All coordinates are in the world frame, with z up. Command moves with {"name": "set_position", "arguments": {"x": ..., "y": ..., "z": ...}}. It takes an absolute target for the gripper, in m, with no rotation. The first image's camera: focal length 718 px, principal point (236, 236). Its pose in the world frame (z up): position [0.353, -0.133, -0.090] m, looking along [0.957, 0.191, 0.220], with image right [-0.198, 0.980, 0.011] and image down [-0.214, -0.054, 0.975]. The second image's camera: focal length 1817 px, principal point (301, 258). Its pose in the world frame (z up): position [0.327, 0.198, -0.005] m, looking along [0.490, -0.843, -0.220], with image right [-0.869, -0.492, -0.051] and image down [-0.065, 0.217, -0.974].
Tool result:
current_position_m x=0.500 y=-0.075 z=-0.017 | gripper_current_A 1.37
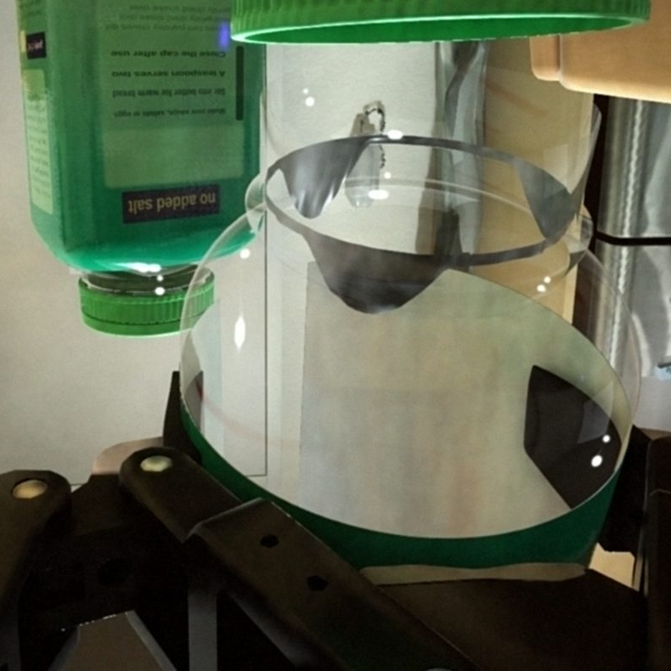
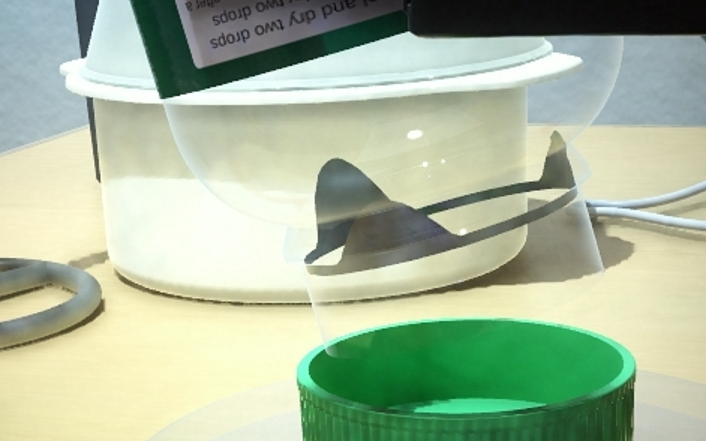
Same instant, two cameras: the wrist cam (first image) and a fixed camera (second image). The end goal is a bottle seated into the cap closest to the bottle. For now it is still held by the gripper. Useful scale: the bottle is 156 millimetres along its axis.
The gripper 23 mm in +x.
{"name": "set_position", "arguments": {"x": 0.523, "y": -0.075, "z": -0.017}}
